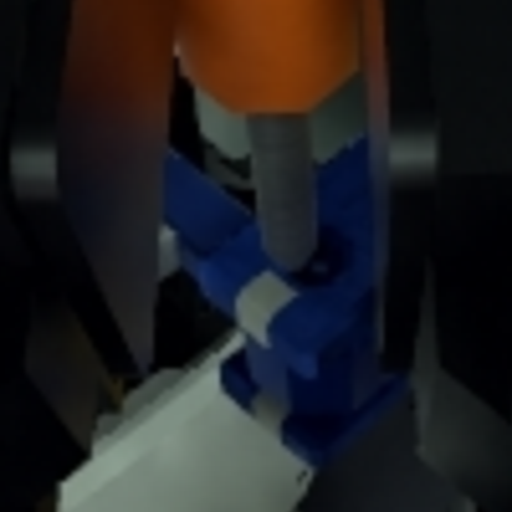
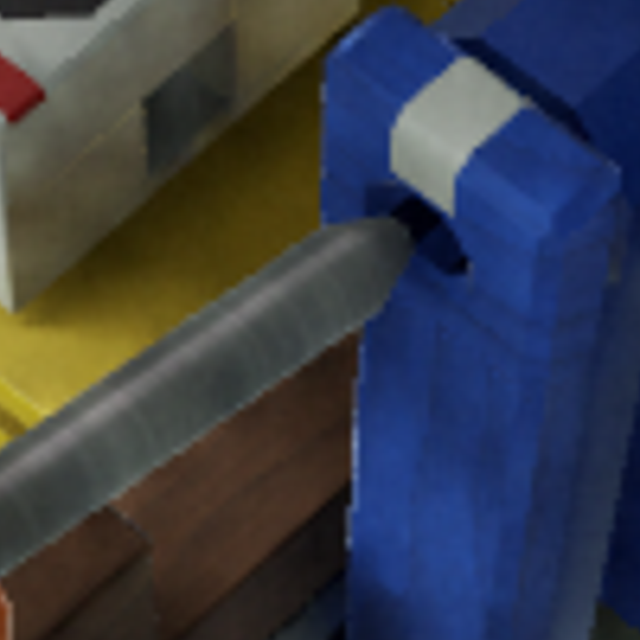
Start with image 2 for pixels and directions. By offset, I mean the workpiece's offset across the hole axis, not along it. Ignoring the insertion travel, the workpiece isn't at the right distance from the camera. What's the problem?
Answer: It's too close to the camera.
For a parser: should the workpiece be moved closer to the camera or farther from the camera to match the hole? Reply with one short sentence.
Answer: It should be moved farther from the camera.
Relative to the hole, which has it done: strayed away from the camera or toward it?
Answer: toward
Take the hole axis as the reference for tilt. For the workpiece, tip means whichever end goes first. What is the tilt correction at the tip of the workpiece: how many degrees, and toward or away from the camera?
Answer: 2.0° toward the camera
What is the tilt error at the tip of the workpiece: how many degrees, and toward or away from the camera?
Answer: 2.0° away from the camera
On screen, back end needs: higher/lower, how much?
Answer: Lower, 6.2°
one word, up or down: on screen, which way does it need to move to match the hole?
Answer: down
